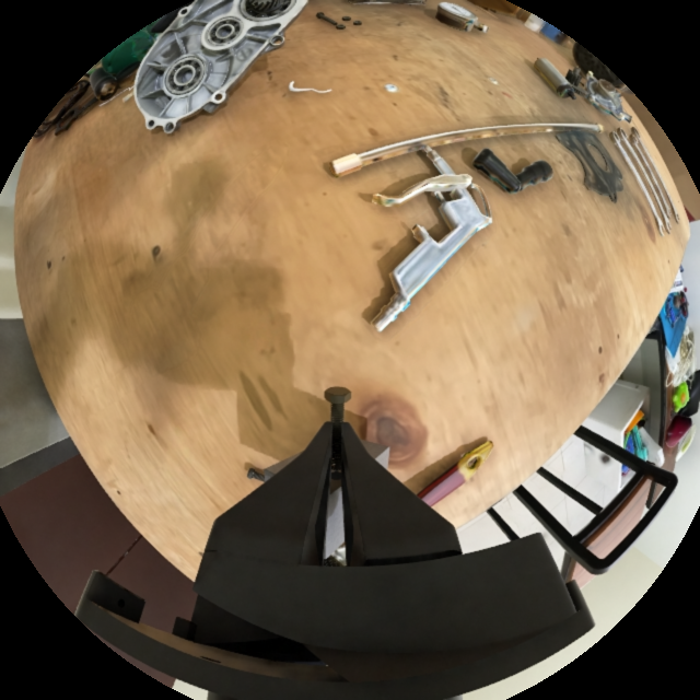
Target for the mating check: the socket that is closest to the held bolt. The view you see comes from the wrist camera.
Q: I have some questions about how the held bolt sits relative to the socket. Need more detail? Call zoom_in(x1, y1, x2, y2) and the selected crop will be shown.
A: zoom_in(300, 390, 410, 500)
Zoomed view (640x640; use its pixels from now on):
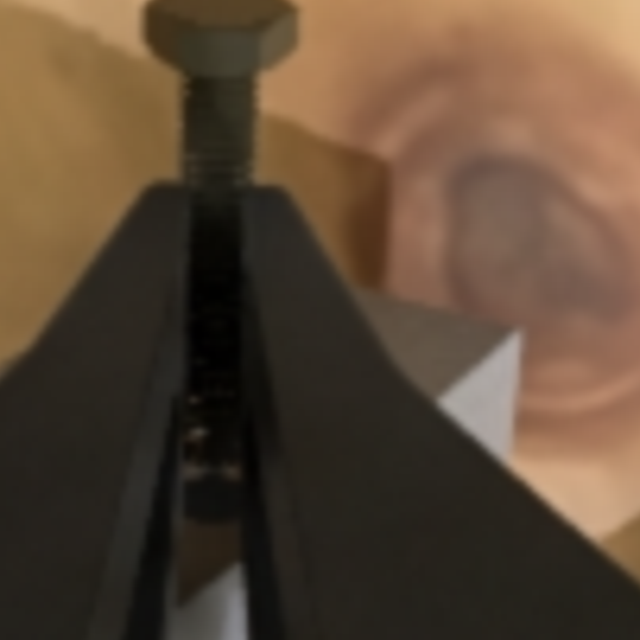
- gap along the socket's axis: 4 mm
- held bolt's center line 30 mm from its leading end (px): (218, 137)
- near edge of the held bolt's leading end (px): (212, 475)
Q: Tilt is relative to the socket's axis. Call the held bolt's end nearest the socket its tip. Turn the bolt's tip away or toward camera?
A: toward
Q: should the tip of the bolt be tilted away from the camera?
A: no
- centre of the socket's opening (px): (213, 498)
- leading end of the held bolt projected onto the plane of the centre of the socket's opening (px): (211, 489)
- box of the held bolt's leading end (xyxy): [177, 432, 248, 475]
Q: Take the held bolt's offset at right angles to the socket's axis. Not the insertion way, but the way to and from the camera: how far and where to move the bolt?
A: 2 mm closer to the camera
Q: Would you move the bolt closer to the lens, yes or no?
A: Yes
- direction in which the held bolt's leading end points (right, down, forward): [-0.04, 0.97, 0.22]
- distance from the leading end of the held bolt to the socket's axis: 2 mm
